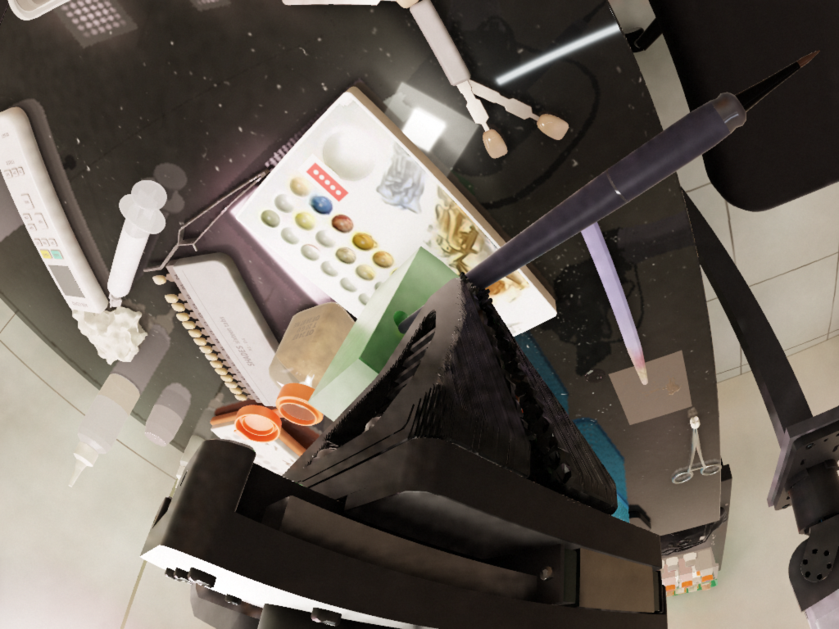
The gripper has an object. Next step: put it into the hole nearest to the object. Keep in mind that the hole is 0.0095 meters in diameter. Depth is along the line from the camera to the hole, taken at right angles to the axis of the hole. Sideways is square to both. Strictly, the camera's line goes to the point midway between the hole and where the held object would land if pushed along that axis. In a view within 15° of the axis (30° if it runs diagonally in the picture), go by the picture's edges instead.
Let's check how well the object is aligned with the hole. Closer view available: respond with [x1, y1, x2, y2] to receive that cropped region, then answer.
[350, 300, 450, 400]
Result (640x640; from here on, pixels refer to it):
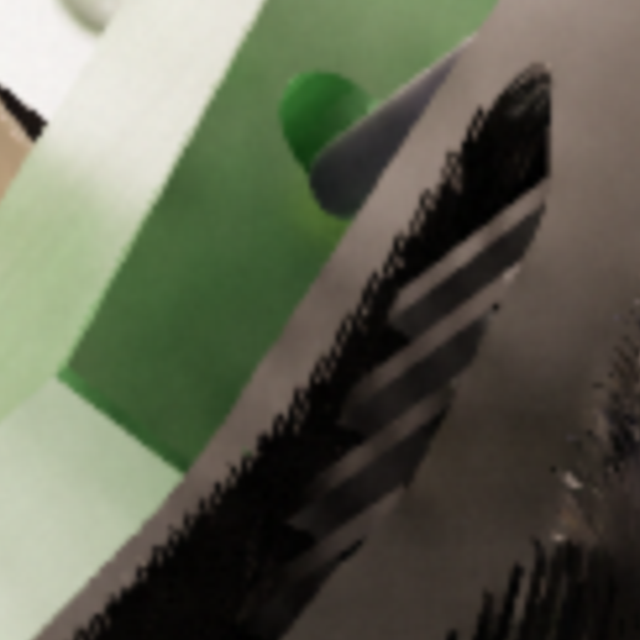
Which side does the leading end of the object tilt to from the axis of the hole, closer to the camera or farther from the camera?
Farther
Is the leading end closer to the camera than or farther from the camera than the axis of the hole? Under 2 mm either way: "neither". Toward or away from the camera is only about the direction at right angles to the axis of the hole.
Closer
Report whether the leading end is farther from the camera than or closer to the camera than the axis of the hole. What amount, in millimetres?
Closer, 4.8 mm
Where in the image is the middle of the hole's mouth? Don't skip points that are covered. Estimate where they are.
(344, 138)
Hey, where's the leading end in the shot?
(332, 191)
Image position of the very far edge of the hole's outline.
(382, 106)
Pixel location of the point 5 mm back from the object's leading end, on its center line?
(379, 159)
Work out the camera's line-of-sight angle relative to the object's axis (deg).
41°
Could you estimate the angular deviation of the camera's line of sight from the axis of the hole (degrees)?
50°
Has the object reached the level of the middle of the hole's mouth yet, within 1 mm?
Yes
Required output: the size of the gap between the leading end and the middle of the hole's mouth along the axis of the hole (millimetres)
0.6 mm
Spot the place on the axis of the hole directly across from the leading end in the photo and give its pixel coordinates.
(350, 133)
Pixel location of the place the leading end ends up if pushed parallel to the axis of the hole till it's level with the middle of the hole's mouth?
(326, 196)
